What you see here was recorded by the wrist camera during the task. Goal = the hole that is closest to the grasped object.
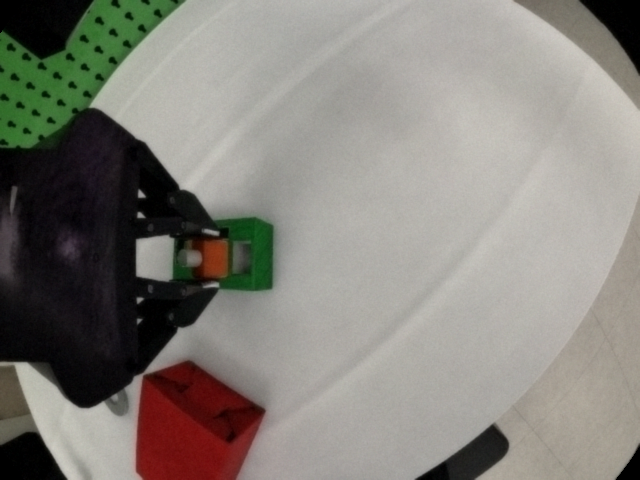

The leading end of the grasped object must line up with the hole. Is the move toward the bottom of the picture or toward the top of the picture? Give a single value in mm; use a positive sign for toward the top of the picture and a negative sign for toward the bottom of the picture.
+3.0
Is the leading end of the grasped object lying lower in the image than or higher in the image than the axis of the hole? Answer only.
Lower
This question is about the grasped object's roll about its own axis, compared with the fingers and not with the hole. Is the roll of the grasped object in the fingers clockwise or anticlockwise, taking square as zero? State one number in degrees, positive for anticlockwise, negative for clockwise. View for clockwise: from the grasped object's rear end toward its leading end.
0
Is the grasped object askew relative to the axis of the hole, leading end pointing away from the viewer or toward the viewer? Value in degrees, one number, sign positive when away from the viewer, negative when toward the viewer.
-6
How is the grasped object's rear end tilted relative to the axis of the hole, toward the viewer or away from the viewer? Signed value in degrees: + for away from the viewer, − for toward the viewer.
+6
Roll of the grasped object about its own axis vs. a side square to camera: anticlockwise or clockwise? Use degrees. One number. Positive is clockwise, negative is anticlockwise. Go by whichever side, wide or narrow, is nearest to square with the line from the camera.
0
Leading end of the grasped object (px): (222, 259)
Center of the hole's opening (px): (241, 257)
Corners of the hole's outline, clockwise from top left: (232, 240), (251, 240), (250, 275), (231, 274)
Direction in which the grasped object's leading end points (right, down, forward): [0.34, 0.07, 0.94]
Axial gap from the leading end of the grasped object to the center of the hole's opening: 26.2 mm
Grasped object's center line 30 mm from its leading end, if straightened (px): (193, 255)
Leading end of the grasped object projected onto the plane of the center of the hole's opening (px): (241, 261)
